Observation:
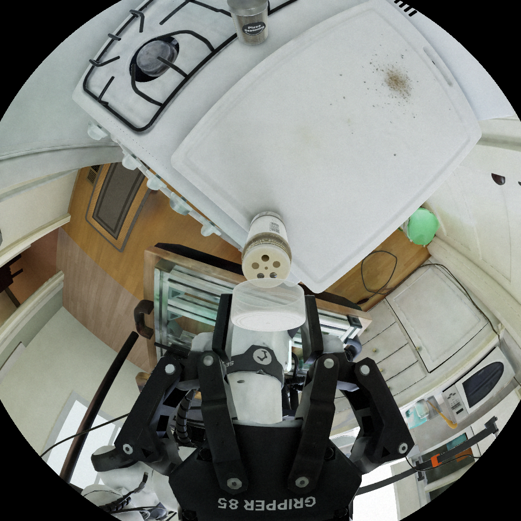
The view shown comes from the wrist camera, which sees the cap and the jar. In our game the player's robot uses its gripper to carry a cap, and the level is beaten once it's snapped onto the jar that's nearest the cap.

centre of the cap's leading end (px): [268, 294]
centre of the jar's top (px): [266, 268]
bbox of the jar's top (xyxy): [241, 245, 290, 288]
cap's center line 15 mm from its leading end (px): [268, 318]
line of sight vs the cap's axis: 66 degrees
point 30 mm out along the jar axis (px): [265, 290]
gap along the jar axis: 41 mm
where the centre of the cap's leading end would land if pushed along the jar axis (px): [268, 263]
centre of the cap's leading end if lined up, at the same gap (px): [265, 300]
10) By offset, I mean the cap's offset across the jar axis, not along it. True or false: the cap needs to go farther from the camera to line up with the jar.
True
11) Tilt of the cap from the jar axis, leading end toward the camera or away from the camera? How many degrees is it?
toward, 29 degrees
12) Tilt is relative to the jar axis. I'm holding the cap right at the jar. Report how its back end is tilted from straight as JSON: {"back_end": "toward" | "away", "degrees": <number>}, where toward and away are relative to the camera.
{"back_end": "away", "degrees": 29}
